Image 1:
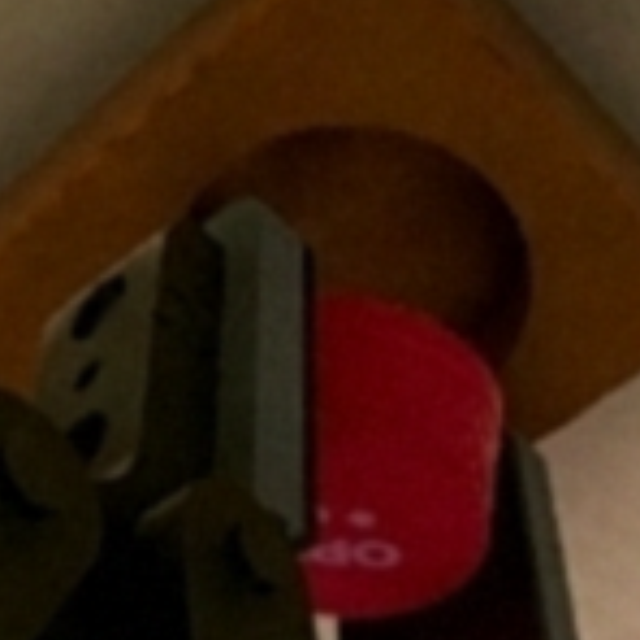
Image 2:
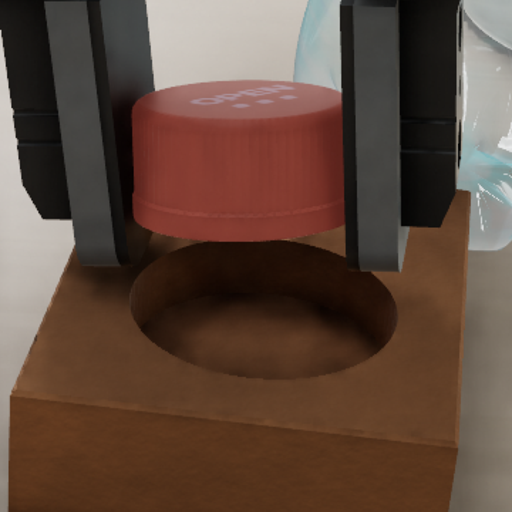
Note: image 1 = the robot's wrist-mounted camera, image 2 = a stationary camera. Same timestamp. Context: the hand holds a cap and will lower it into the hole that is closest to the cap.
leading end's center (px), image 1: x=344, y=402
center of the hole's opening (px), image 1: x=351, y=289
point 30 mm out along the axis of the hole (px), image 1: x=338, y=487
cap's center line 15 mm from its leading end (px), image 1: x=323, y=538
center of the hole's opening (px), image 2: x=265, y=304
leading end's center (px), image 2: x=247, y=212
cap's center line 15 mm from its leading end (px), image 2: x=244, y=98
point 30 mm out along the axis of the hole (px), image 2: x=284, y=98
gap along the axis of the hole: 11.3 mm
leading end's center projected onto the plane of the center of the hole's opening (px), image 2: x=240, y=286
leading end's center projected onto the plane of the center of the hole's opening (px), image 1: x=348, y=334

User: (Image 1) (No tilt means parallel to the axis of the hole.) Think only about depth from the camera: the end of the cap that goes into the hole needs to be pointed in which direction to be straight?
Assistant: Away from the camera

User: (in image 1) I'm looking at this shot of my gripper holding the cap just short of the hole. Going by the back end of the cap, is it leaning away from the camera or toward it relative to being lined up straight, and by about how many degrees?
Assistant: Away from the camera, 15°

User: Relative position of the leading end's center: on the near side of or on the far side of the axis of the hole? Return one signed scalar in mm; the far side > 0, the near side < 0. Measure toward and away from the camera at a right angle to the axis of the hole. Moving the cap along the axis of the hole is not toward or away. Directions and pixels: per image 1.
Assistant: 5.2

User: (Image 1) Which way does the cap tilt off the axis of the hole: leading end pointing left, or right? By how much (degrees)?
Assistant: right, 4 degrees

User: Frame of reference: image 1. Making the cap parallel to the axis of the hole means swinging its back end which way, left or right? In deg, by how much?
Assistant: right, 4 degrees

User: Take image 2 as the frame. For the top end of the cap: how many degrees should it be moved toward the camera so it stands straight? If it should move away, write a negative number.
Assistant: +14°

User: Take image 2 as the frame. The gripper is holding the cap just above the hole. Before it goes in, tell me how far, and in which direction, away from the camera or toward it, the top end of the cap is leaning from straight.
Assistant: 14 degrees, away from the camera

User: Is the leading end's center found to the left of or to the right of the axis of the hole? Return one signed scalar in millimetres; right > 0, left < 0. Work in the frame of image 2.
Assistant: -3.4

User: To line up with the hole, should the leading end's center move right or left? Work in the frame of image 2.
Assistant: right
